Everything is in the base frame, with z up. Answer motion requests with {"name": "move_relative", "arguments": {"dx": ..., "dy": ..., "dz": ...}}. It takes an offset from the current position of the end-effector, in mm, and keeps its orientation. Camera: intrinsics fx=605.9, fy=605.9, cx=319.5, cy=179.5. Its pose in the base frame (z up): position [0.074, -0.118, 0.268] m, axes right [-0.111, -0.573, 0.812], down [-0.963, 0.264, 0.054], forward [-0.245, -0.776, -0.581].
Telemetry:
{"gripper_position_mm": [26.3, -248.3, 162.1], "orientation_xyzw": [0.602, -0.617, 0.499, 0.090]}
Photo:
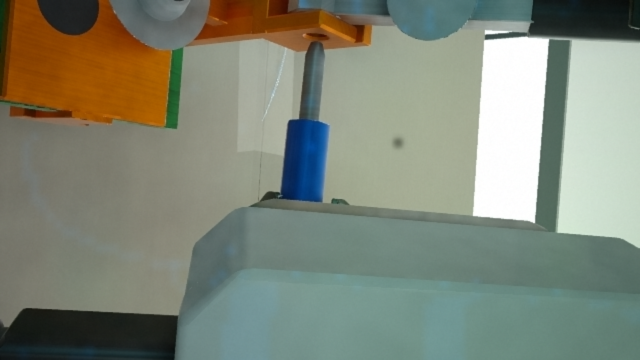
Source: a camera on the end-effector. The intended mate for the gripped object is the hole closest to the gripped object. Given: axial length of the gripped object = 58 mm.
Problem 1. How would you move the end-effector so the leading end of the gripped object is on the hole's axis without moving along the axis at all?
{"name": "move_relative", "arguments": {"dx": 0.1, "dy": 0.3, "dz": 0.0}}
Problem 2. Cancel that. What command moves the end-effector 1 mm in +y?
{"name": "move_relative", "arguments": {"dx": 0.0, "dy": 1.0, "dz": 0.0}}
